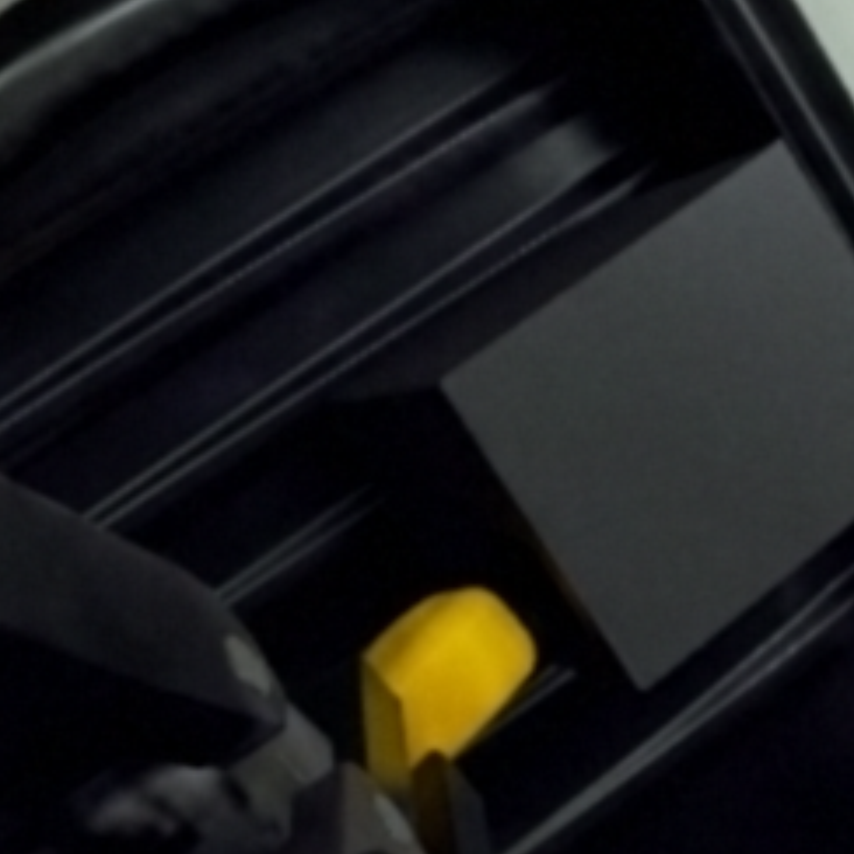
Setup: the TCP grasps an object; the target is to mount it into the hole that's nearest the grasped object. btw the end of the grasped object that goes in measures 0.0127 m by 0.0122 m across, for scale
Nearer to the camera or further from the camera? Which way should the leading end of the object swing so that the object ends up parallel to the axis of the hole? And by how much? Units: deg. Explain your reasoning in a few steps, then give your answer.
If it were straight, the object would be seen about 77° from end-on
It's seen about 67° from end-on
Its back end leans 77 - 67 = 10° nearer to the camera, so its leading end points further from the camera
=> nearer, 10°
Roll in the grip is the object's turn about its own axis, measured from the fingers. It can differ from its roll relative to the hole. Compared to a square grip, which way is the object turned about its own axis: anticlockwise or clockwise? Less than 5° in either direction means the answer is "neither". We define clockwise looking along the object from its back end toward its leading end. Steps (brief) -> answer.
Across its leading end, its midline runs from [469, 581] to [526, 650]
Square in the fingers, that would run from [469, 581] to [525, 650]
So it's rolled about 2° anticlockwise
=> neither
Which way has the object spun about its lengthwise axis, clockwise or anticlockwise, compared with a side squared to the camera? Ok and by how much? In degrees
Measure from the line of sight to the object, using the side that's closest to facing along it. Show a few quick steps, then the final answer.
Across its leading end, its midline runs from [469, 581] to [526, 650]
Square to the camera, that would run from [464, 584] to [531, 648]
So it's rolled about 18° clockwise
=> clockwise, 18°
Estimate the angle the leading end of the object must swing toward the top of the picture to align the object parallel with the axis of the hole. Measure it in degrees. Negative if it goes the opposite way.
-9
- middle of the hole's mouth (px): [538, 588]
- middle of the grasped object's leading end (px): [498, 616]
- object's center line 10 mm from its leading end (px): [438, 679]
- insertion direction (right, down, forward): [0.79, -0.56, 0.27]
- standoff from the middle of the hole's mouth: 5.4 mm
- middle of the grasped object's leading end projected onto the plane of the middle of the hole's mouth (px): [536, 587]
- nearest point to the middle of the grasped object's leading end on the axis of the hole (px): [499, 617]
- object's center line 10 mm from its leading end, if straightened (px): [425, 671]
